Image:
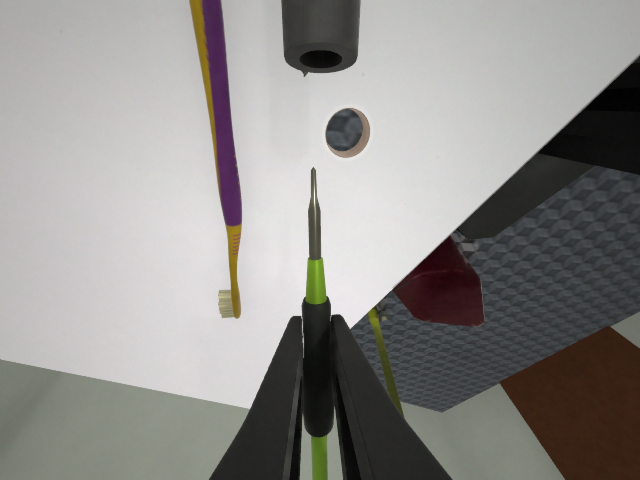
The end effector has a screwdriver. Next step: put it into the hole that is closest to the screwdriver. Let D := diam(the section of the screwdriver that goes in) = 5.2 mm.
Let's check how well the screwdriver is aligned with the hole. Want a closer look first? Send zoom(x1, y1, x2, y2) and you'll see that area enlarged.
zoom(150, 0, 540, 390)
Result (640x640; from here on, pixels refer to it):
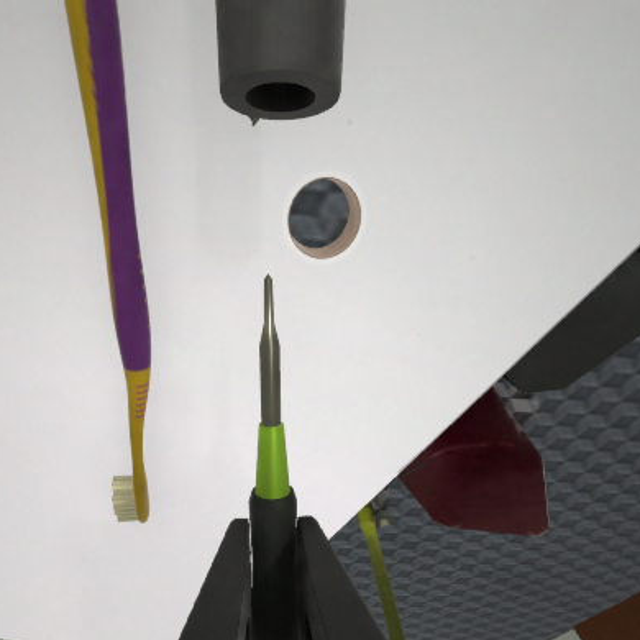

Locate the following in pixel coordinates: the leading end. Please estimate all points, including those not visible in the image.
(268, 273)

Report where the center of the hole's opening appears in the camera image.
(280, 98)

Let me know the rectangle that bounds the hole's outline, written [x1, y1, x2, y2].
[245, 82, 315, 112]

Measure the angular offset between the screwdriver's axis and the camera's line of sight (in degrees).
82 deg

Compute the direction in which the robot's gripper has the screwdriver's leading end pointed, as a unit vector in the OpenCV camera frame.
[-0.02, -0.98, -0.19]

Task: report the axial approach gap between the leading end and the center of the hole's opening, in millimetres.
25.2 mm

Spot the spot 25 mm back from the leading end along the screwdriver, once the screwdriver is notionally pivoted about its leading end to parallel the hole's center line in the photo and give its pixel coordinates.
(269, 411)

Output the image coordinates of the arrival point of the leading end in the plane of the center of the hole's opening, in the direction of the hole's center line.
(266, 84)

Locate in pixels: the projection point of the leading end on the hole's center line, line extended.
(279, 272)

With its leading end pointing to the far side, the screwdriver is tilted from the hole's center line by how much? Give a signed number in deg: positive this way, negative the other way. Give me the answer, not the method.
9

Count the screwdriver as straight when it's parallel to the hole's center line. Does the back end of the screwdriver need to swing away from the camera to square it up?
Yes

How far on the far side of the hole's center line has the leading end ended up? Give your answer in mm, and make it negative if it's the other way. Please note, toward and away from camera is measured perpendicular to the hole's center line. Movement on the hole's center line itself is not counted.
-4.6

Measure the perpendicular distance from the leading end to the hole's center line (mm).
5.0 mm

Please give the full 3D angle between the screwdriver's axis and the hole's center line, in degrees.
9 deg
